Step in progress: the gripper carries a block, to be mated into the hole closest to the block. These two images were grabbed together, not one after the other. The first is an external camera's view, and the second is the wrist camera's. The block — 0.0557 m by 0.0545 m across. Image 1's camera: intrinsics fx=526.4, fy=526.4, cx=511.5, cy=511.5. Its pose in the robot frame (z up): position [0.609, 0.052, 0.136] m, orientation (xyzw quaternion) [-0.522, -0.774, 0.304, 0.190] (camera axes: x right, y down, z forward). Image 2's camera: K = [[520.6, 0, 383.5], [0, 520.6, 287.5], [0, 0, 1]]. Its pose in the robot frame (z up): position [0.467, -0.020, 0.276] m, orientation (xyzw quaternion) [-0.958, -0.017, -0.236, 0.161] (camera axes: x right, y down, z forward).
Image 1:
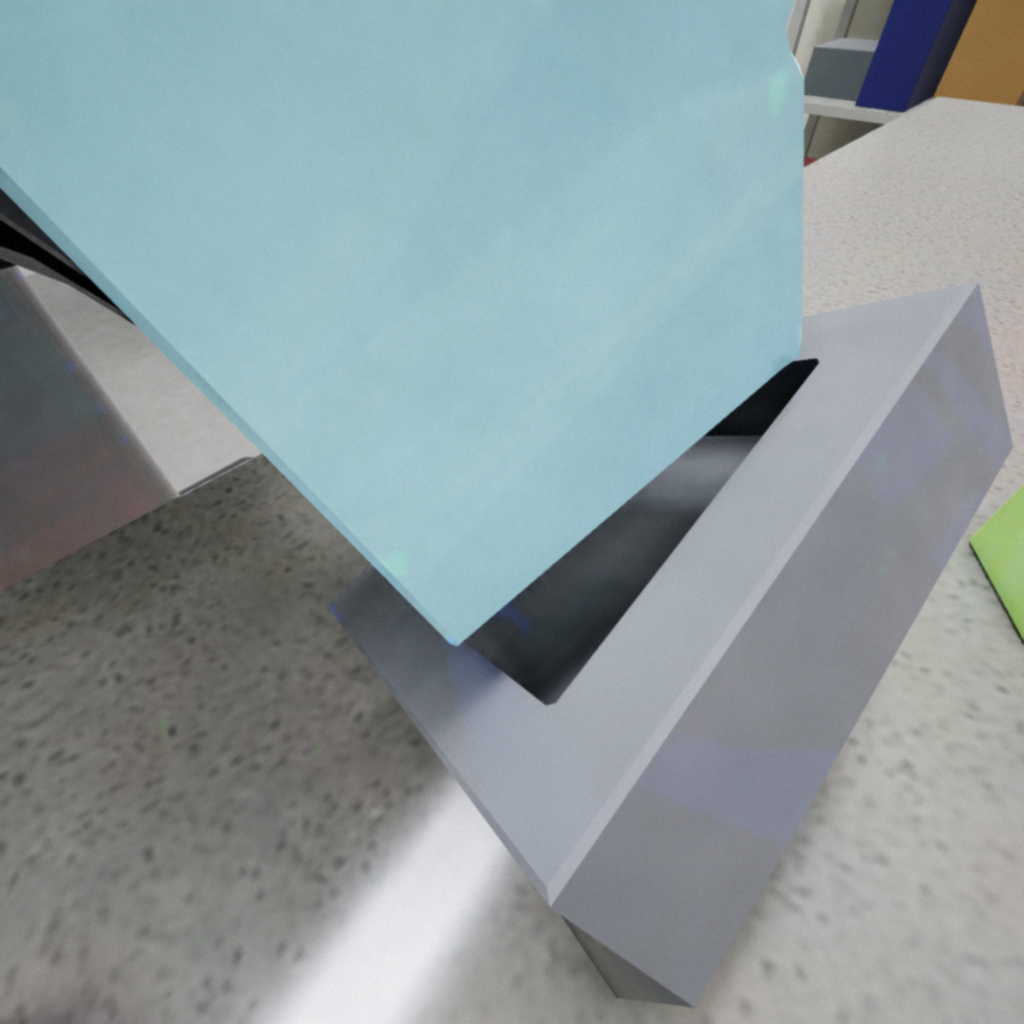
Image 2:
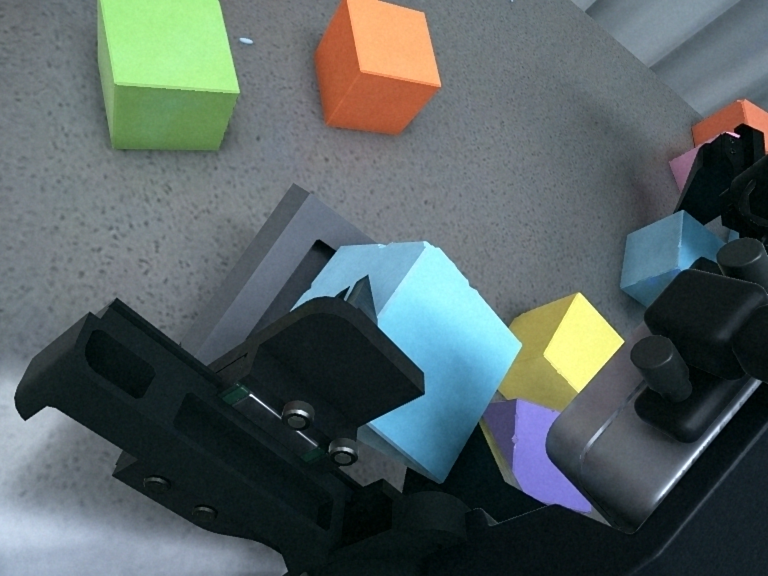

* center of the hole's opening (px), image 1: (559, 489)
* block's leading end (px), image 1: (514, 411)
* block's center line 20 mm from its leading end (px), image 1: (455, 290)
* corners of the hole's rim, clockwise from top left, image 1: (563, 391), (823, 357), (550, 709), (382, 578)
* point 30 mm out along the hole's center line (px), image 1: (449, 339)
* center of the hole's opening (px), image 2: (330, 331)
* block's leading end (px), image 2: (345, 341)
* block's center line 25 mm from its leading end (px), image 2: (379, 350)
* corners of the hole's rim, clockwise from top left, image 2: (317, 237), (417, 307), (340, 412), (231, 358)
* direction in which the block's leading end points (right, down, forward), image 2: [-0.56, -0.04, 0.83]
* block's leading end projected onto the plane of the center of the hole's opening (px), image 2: (333, 325)
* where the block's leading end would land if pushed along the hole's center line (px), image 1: (570, 489)
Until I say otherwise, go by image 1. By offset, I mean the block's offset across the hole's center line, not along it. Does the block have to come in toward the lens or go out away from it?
out
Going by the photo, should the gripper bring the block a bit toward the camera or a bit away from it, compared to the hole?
A bit away from the camera, 2.3 mm.
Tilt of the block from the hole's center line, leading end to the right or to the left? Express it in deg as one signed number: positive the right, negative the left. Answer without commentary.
-8
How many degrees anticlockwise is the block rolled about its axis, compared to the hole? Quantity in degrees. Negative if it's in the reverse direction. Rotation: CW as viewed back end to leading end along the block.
-11
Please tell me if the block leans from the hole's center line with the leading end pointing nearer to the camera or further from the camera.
further
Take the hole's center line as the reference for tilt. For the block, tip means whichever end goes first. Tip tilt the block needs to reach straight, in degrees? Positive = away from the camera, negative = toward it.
-17°
